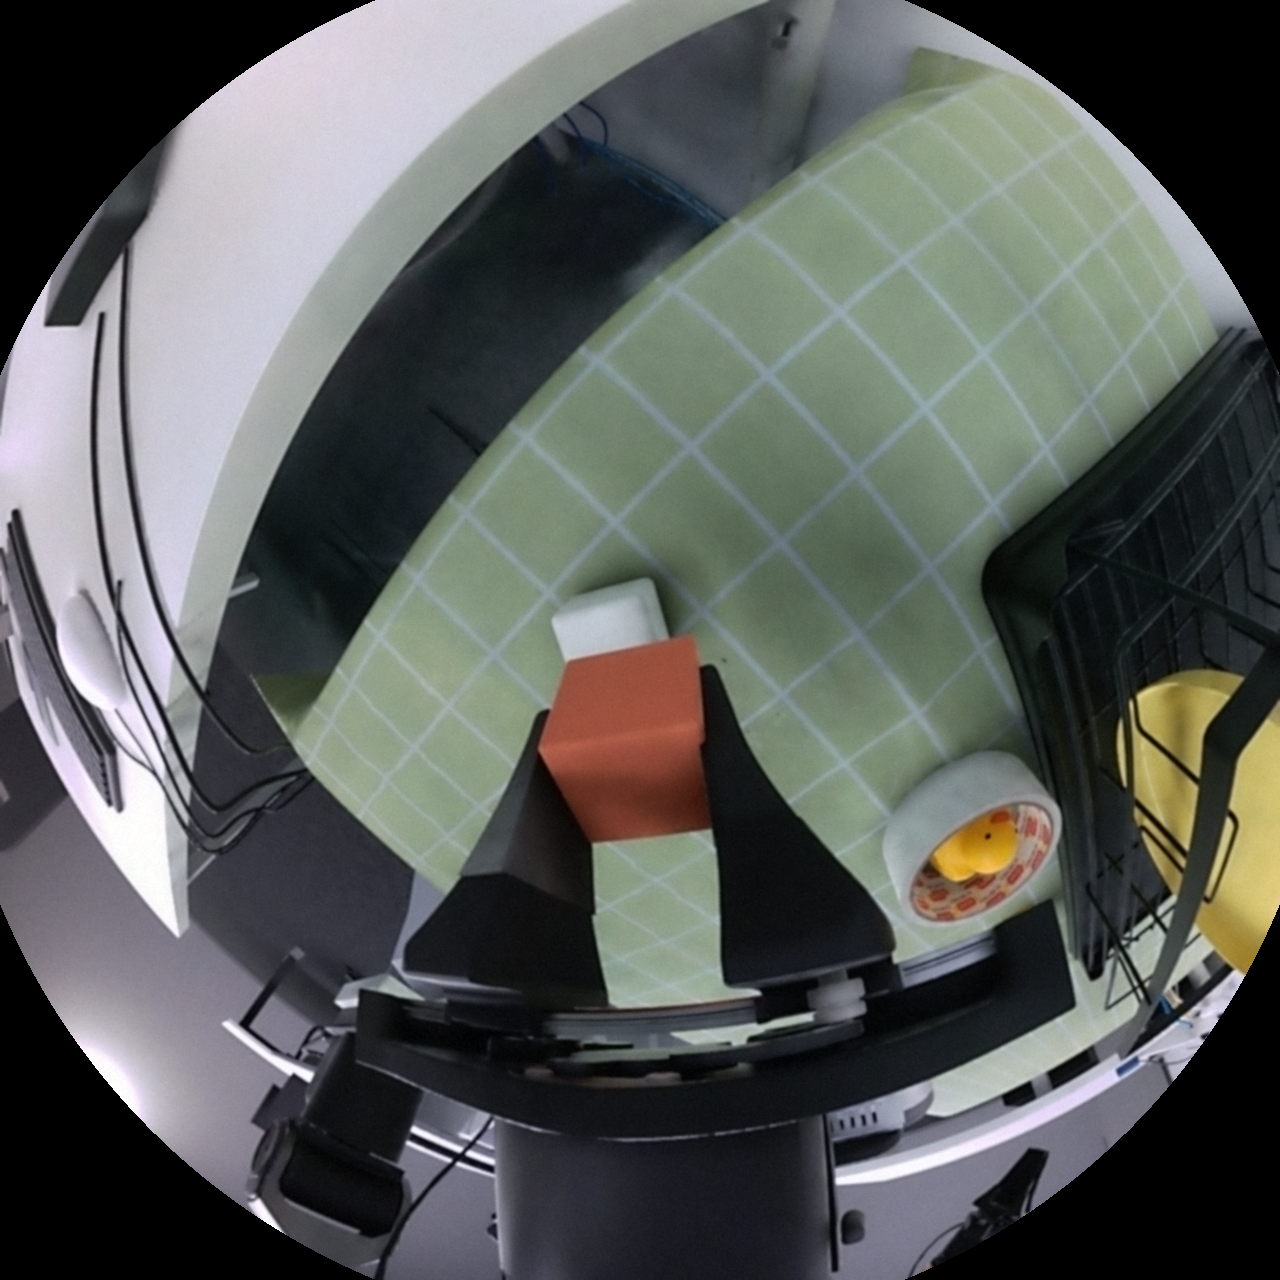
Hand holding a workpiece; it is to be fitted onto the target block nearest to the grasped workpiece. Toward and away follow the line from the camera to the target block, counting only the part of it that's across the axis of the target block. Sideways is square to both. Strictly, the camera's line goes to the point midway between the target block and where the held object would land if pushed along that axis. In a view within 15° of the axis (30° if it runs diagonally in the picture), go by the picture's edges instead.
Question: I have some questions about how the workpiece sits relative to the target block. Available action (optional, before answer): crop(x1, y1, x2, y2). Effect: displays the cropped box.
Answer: crop(450, 490, 830, 870)
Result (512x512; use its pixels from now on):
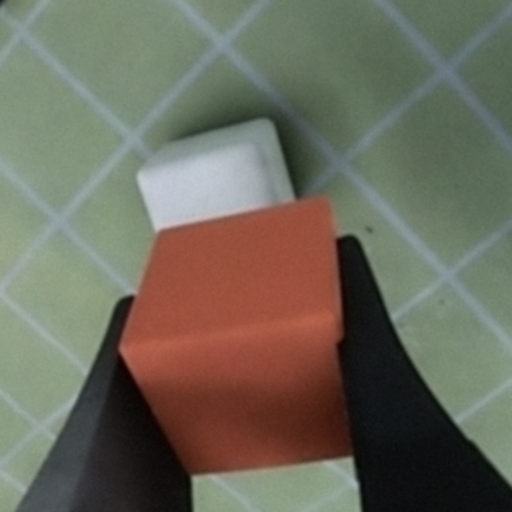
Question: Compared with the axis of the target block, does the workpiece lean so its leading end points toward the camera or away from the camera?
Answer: toward
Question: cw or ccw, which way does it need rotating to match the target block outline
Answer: ccw
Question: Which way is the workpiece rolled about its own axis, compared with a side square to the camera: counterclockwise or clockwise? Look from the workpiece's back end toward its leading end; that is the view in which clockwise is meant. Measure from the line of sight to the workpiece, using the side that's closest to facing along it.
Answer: counterclockwise
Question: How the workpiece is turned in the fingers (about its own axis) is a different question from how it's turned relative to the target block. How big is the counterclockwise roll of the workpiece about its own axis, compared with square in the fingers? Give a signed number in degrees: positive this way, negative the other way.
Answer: -6
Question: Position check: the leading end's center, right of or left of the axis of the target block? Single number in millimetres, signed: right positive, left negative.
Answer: +16
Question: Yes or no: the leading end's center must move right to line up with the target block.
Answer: no
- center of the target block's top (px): (212, 216)
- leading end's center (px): (263, 280)
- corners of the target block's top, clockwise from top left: (134, 173), (257, 142), (291, 258), (172, 282)
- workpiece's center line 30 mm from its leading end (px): (255, 384)
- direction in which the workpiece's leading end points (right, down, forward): [0.05, -0.50, 0.86]
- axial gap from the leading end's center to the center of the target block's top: 28 mm
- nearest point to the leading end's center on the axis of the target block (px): (185, 265)
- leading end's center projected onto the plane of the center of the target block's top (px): (278, 228)
